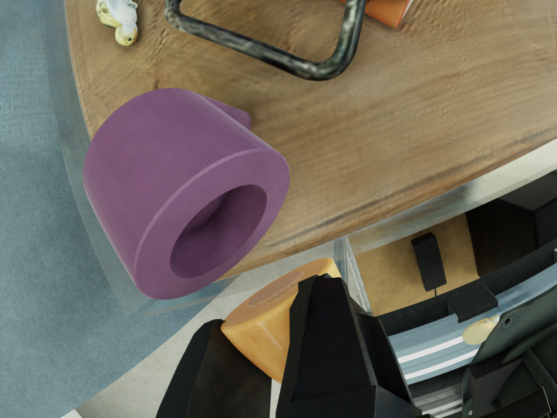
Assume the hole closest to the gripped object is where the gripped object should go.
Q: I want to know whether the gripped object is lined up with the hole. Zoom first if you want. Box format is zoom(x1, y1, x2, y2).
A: zoom(130, 130, 400, 400)
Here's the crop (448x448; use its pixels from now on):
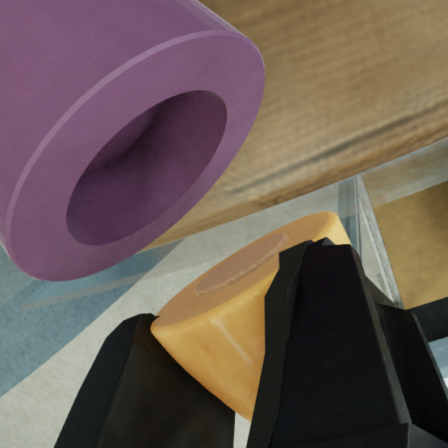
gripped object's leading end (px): (236, 261)
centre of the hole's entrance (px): (152, 173)
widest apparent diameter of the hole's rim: 204 px
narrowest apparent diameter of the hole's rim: 91 px
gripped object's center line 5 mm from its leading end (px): (252, 285)
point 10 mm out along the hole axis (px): (188, 211)
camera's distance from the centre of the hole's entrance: 8.5 cm
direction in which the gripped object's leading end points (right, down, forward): [-0.53, -0.85, 0.06]
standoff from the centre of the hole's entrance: 22 mm
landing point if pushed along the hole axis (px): (152, 175)
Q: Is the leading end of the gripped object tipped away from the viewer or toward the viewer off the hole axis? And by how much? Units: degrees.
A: toward, 20 deg
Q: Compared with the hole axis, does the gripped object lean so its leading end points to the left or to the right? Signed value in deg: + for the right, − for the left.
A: 12
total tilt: 23 deg
